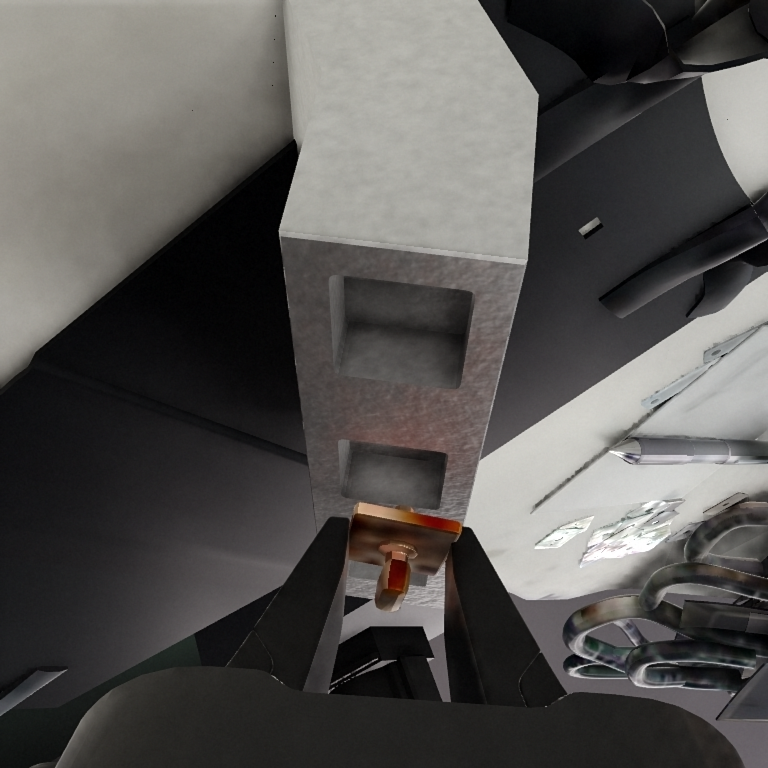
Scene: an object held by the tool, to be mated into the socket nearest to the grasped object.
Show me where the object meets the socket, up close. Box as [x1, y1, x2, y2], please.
[260, 440, 540, 720]
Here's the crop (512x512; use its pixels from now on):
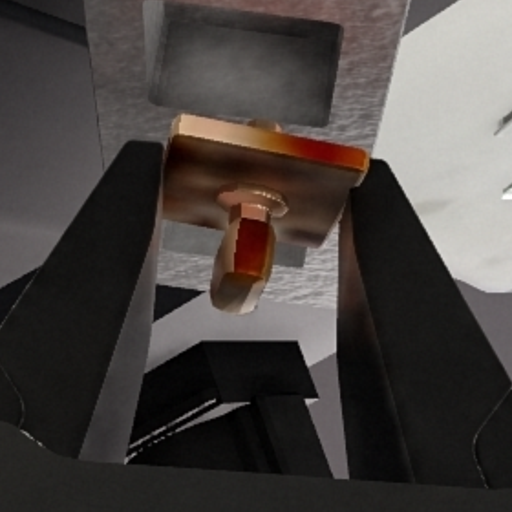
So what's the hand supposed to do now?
Turn the object 7° counterclockwise, as seen from its rear end. Shift the object 3 mm left and 1 mm to the near side. Then push it straight in.
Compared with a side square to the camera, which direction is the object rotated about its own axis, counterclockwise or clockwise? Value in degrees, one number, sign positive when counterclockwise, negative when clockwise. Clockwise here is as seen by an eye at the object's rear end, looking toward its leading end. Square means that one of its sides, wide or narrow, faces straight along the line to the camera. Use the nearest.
-5
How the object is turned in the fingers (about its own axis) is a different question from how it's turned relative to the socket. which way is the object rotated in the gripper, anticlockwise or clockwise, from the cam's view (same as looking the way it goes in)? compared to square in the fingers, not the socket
clockwise
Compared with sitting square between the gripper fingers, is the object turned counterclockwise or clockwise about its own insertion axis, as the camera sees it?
Clockwise
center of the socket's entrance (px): [240, 67]
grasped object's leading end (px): [263, 126]
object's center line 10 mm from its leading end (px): [250, 214]
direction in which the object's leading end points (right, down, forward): [0.15, -0.84, 0.53]
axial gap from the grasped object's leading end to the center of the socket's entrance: 6 mm
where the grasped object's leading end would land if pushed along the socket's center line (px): [270, 73]
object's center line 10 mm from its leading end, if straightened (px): [251, 213]
